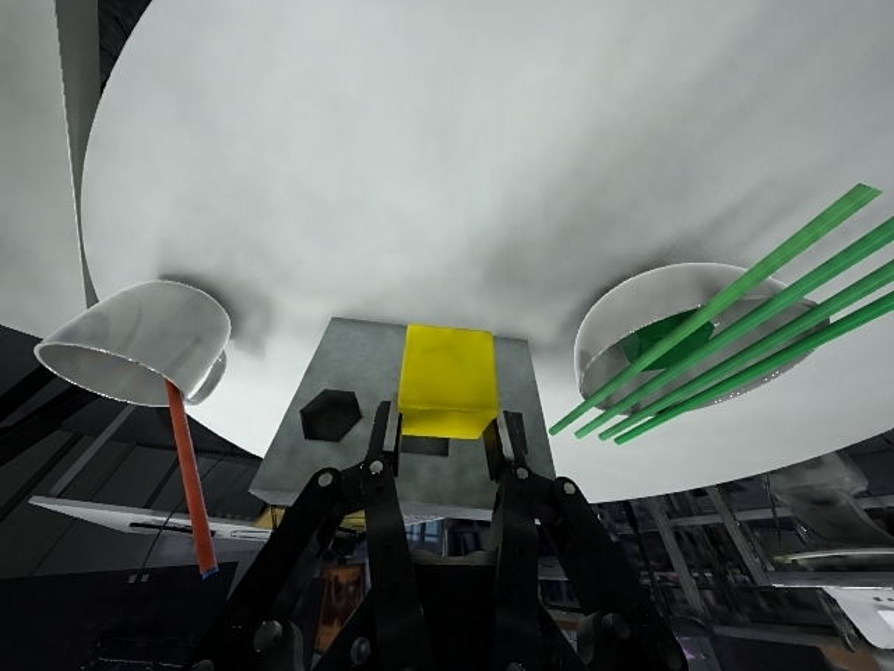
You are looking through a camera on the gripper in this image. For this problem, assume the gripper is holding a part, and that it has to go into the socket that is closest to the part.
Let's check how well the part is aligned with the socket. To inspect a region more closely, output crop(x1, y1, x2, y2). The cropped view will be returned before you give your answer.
crop(320, 270, 570, 520)
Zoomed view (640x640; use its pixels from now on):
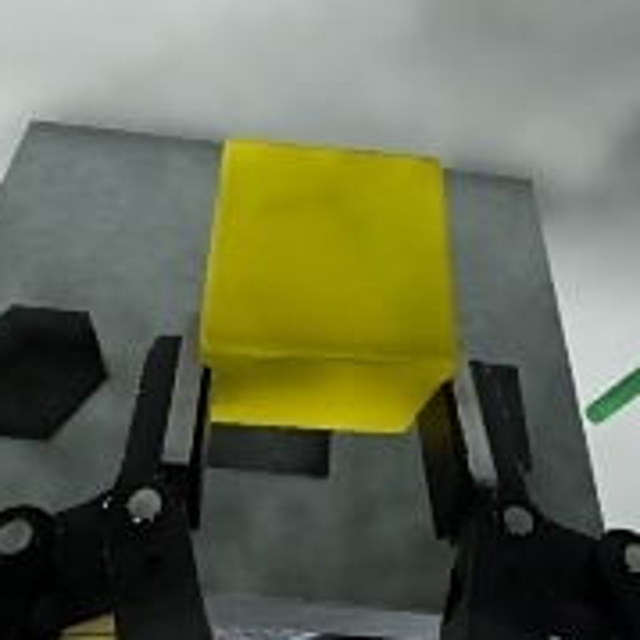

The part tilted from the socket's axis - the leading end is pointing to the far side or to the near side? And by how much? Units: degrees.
far side, 7 deg

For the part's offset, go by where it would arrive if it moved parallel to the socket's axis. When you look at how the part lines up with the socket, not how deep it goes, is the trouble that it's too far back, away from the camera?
No

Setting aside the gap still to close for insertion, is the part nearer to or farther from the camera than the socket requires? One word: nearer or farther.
nearer

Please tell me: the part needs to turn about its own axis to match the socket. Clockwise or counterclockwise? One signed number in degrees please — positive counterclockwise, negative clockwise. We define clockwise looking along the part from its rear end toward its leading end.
-2

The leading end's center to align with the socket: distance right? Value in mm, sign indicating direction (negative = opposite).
-12.5

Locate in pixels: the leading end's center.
x=307, y=332

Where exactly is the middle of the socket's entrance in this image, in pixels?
x=255, y=390

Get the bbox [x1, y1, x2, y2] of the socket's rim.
[160, 313, 335, 479]

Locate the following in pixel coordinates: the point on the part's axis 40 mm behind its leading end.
x=326, y=262

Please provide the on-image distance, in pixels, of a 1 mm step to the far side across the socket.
2.9

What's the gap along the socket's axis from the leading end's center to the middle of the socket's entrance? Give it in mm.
Hard to tell from this far: roughly 43 to 68 mm. A closer look would settle it.

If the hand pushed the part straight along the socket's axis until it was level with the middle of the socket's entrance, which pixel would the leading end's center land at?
x=290, y=414
